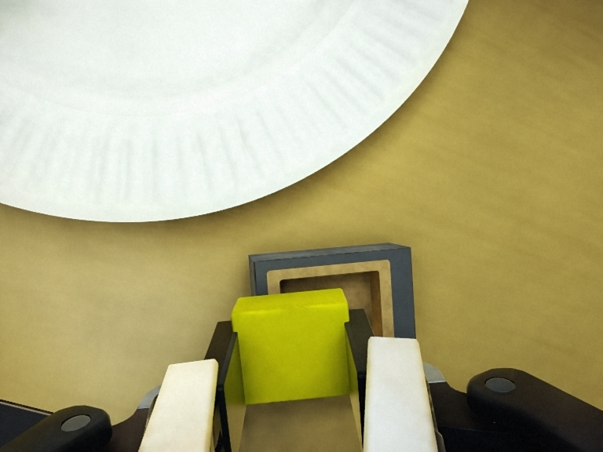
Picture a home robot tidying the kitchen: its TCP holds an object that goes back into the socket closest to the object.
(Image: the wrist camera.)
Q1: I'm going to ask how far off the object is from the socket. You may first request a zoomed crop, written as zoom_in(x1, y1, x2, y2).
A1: zoom_in(160, 152, 460, 452)
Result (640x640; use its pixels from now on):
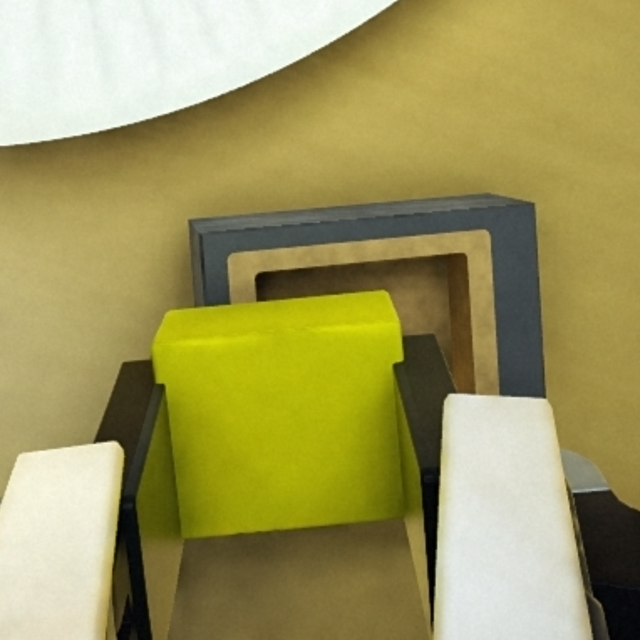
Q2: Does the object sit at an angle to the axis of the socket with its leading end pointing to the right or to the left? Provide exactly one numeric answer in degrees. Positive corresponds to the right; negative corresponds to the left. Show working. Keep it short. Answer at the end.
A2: Leading end at (285, 388)
10 mm back along its center line: (285, 412)
If it were straight, that would be at (298, 407)
The difference has a component of 12.7 px to the left
At about 7.44 px/mm, that's 12.7 / 7.44 = 1.7 mm
Its tail end leans asin(1.7 / 10) = 10° that way, so its leading end points to the right
Answer: 10
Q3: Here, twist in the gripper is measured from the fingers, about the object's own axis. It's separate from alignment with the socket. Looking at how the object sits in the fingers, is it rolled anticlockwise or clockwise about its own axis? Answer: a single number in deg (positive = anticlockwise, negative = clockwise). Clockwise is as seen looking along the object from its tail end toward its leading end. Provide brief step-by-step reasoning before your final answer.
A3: Across its leading end, its midline runs from (174, 399) to (395, 378)
Square in the fingers, that would run from (174, 398) to (396, 378)
So it's rolled about 0°
Answer: 0
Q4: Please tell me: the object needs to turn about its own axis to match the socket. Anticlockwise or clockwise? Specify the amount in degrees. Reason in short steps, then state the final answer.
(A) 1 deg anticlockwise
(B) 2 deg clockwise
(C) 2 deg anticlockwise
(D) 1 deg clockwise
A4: Across its leading end, its midline runs from (174, 399) to (395, 378)
Matched to the socket, that would run from (174, 395) to (396, 381)
So it's rolled about 2° anticlockwise
Answer: B
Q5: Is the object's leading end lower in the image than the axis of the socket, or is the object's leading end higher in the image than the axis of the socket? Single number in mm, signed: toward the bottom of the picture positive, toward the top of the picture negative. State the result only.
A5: 3.9
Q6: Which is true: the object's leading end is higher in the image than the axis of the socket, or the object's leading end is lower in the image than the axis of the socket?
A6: Lower
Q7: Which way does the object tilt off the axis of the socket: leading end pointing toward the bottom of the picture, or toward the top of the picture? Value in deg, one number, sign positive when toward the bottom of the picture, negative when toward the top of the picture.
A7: -3
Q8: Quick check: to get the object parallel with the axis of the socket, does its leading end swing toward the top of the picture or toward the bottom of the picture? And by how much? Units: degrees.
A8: 3 deg down
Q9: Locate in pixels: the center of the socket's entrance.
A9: (368, 351)
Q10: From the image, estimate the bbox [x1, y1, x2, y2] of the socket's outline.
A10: [254, 251, 477, 454]
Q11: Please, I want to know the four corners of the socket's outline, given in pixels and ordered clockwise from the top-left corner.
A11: (254, 272), (467, 251), (477, 427), (267, 454)
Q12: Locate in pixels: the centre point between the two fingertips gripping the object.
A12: (287, 415)
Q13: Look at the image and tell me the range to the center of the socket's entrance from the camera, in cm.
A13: 16.0 cm
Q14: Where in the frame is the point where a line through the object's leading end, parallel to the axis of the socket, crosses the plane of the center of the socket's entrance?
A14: (280, 381)
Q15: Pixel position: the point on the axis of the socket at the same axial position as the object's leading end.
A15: (375, 357)
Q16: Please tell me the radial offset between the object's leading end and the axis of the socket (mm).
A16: 13.7
